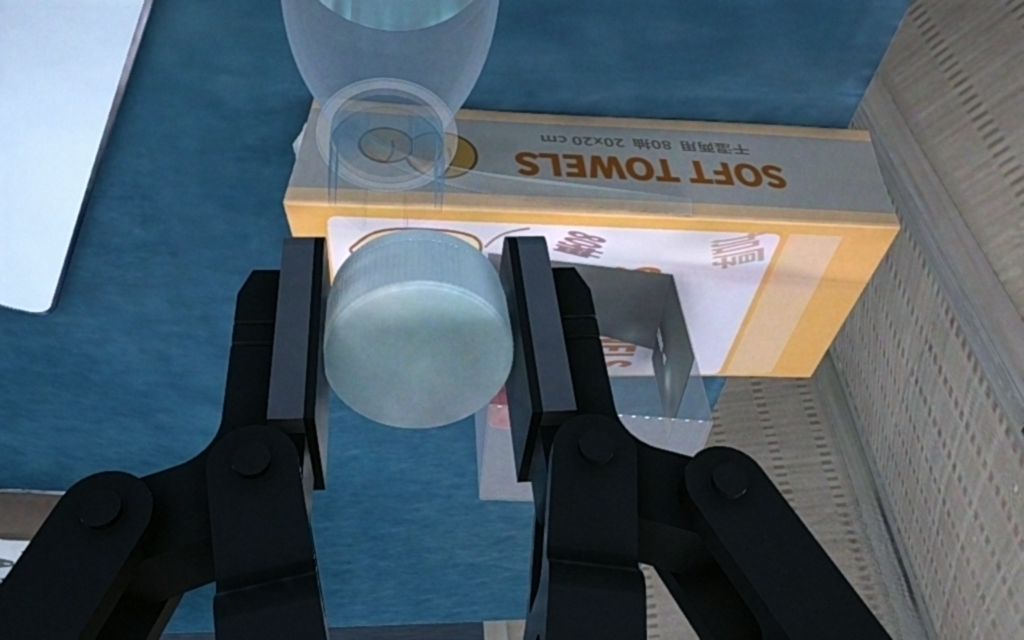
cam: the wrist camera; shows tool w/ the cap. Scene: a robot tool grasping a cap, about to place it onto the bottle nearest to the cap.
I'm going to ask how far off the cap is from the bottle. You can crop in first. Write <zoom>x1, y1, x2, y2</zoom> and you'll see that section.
<zoom>130, 20, 590, 480</zoom>
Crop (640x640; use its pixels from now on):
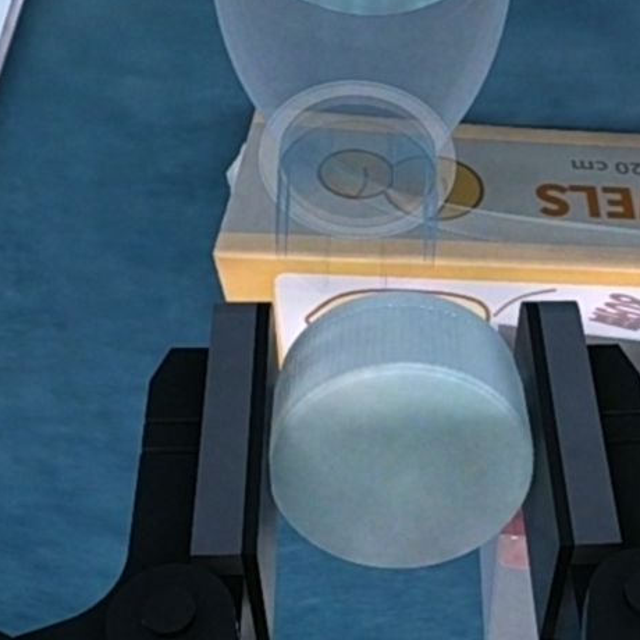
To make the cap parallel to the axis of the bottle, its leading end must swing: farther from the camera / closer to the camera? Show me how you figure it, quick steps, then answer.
If it were straight, the cap would be seen about 50° from end-on
It's seen about 36° from end-on
Its rear end leans 50 - 36 = 14° closer to the camera, so its leading end points farther from the camera
Answer: closer
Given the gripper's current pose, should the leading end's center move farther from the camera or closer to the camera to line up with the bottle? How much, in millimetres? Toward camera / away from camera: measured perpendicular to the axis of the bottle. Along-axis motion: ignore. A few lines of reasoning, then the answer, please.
Leading end at [399, 392], bottle at [356, 240]
Gap along the axis ≈ 37.8 mm
Pushed straight on, it lands at [397, 194]
Its miss has a component of 46.6 px closer to the camera
Scale that way ≈ 5.05 px/mm
Offset = 46.6 / 5.05 = 9.2 mm
Answer: farther, 9.2 mm
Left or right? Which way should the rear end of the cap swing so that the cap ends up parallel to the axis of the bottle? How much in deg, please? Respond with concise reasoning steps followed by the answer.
Leading end at [399, 392]
10 mm back along its center line: [401, 441]
If it were straight, that would be at [400, 455]
The difference has a component of 1.1 px right
At about 8.26 px/mm, that's 1.1 / 8.26 = 0.1 mm
Its rear end leans asin(0.1 / 10) = 1° that way, so its leading end points left
Answer: left, 1°
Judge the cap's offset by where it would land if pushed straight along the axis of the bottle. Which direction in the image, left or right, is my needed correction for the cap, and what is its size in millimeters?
Left, 6.0 mm
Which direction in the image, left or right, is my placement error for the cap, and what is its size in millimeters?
Right, 6.0 mm
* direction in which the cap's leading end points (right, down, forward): [-0.11, -0.60, 0.79]
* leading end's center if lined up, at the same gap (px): [353, 437]
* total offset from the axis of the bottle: 11.0 mm
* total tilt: 14°
